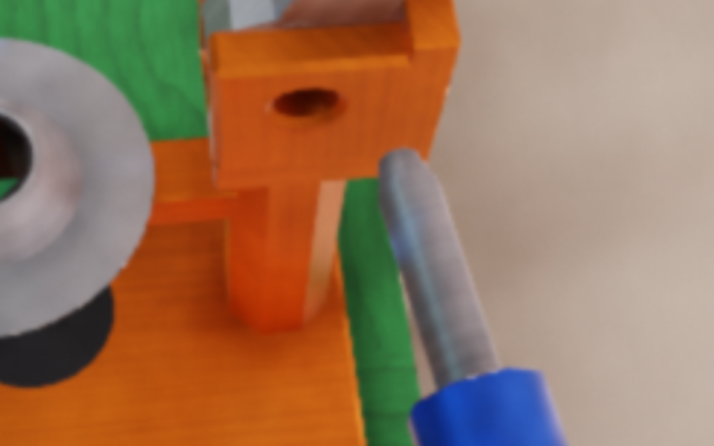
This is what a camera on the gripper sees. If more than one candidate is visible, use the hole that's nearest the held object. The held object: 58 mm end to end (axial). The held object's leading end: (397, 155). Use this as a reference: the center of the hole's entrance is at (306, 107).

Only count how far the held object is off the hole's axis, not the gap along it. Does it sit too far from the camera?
No.

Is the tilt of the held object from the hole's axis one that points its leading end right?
no

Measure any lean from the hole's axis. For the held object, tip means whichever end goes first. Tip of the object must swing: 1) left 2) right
2

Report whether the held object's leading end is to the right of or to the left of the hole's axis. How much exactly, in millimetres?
right, 7.8 mm

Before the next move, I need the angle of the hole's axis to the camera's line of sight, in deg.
64°

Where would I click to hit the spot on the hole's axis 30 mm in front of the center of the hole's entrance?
(350, 404)

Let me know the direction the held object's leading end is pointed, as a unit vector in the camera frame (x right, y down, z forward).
[-0.31, -0.88, 0.37]

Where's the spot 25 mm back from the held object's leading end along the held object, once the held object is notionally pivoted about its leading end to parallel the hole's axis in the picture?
(440, 412)

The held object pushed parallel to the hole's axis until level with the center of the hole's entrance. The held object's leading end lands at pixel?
(384, 83)

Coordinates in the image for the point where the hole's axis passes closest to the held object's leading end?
(316, 179)
